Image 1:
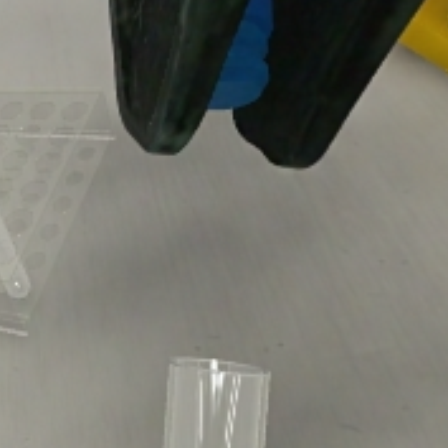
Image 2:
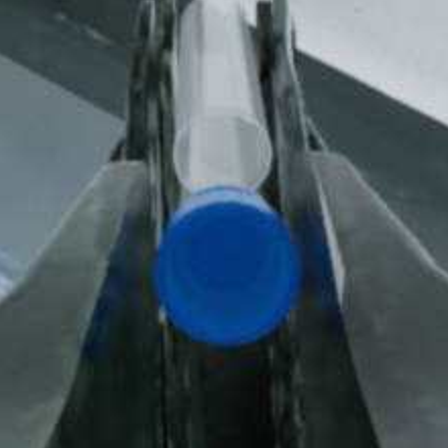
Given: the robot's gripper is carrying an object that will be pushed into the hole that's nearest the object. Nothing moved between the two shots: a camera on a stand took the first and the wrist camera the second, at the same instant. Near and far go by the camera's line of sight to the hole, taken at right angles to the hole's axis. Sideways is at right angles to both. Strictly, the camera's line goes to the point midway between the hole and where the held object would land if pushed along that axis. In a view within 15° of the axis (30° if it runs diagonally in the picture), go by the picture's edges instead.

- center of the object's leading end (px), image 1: (223, 96)
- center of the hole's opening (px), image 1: (218, 365)
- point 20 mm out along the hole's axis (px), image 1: (230, 209)
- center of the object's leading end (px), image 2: (224, 237)
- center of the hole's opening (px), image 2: (222, 155)
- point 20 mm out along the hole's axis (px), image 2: (226, 210)
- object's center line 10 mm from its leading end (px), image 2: (226, 258)
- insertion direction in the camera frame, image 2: [-0.02, -0.26, 0.97]
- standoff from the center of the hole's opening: 35.2 mm
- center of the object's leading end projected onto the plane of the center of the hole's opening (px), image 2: (218, 133)
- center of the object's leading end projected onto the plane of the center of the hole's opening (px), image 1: (203, 361)

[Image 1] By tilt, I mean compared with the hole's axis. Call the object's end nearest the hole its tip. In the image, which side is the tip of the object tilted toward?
Right

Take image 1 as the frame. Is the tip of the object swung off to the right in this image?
Yes.

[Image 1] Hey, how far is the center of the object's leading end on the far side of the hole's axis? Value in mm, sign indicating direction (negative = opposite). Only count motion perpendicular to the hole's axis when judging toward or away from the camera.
+2.1

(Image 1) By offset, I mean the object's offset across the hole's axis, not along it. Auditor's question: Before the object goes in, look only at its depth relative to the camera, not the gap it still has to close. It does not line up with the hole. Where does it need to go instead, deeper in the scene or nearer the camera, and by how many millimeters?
Nearer the camera, 2.1 mm

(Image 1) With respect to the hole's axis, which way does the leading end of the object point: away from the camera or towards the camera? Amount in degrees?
8° towards
